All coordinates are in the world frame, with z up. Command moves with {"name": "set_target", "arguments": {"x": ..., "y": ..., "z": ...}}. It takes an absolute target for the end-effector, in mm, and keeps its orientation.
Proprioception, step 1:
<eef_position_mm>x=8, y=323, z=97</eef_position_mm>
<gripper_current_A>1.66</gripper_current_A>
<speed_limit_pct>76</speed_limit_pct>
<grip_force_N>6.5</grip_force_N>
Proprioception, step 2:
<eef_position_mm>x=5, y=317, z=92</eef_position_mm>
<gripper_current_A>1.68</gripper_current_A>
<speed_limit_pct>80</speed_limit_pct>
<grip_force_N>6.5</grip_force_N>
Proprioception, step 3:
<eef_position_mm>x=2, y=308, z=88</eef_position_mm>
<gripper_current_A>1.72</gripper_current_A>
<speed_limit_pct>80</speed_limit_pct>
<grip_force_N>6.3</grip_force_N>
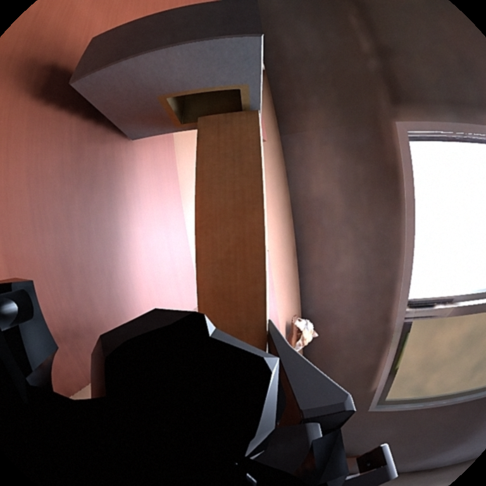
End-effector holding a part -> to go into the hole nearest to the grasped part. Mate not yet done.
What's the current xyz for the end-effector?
x=2, y=308, z=88
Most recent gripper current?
1.72 A
